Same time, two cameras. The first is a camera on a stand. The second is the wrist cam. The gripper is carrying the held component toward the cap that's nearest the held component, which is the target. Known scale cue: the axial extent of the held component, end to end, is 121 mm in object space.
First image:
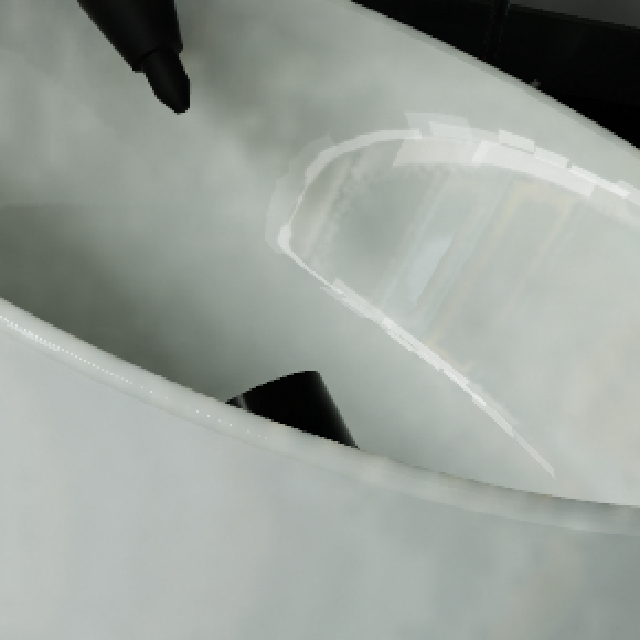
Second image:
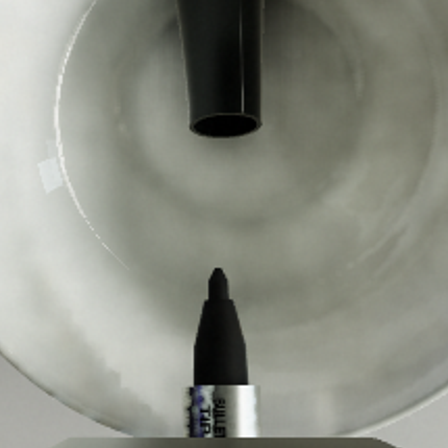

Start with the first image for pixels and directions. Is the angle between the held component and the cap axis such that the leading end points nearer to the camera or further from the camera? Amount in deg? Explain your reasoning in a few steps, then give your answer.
Leading end at [184, 112]
10 mm back along its center line: [145, 31]
If it were straight, that would be at [145, 31]
The difference has a component of 0.1 px further from the camera
At about 3.33 px/mm, that's 0.1 / 3.33 = 0.0 mm
Its tail end leans asin(0.0 / 10) = 0° that way
=> 0°
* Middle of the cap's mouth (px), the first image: [253, 404]
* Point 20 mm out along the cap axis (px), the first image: [175, 238]
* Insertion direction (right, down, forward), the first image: [0.42, 0.90, -0.15]
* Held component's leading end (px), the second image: [217, 267]
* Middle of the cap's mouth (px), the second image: [225, 125]
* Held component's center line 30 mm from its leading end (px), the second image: [222, 418]
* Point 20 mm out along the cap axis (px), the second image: [228, 217]
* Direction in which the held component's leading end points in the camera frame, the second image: [-0.02, -0.99, 0.14]
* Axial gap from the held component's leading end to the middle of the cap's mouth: 31.6 mm
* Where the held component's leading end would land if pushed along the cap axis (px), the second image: [213, 115]
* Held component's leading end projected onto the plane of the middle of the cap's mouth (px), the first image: [308, 374]

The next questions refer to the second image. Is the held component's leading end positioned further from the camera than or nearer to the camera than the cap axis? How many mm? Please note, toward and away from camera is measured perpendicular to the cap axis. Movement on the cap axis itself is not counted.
Nearer, 6.4 mm

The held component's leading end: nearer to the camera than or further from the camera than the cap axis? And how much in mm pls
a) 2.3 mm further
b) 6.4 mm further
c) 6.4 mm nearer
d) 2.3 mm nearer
c
